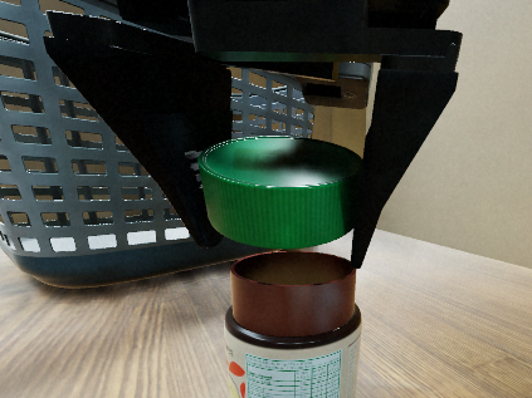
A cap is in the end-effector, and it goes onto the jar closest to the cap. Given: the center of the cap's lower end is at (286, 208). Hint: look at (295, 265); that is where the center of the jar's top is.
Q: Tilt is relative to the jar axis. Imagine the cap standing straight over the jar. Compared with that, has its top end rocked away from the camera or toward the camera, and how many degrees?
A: Toward the camera, 20.8 degrees.
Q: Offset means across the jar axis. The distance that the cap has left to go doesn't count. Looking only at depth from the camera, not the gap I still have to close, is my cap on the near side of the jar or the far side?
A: It's on the far side.
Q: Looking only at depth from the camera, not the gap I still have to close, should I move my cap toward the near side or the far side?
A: Toward the near side.
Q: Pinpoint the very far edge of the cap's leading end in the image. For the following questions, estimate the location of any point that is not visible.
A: (287, 181)
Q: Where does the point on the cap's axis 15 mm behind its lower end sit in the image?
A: (285, 177)
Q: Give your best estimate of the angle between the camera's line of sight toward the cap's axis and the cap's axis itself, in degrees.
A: 63.6
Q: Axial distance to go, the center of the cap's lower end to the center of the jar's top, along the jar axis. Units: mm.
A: 26 mm
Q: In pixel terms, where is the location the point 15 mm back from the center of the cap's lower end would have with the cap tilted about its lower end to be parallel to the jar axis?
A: (286, 175)
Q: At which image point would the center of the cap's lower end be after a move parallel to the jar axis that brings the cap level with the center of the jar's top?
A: (287, 263)
